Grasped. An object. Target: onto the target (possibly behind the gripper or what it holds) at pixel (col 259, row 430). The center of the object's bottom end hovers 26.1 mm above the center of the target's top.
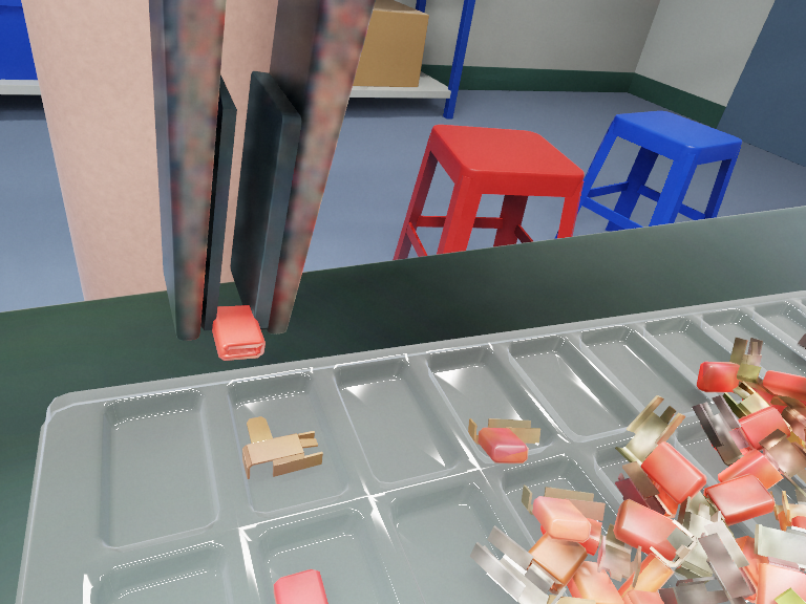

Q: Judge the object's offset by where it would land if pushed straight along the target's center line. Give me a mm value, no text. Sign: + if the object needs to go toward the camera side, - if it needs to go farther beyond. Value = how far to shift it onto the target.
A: -0.9
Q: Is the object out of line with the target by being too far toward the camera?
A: Yes
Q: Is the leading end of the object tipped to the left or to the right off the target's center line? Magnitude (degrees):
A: 6 degrees left
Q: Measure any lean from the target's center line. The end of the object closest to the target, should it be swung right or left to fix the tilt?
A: It should be swung right.
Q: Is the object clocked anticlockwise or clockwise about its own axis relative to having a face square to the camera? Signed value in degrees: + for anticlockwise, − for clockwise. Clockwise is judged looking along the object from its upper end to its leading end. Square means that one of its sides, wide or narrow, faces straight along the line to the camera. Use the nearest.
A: +15
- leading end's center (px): x=235, y=340
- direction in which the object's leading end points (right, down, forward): [-0.25, 0.80, 0.54]
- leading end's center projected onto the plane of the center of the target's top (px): x=238, y=434
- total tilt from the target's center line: 6 degrees
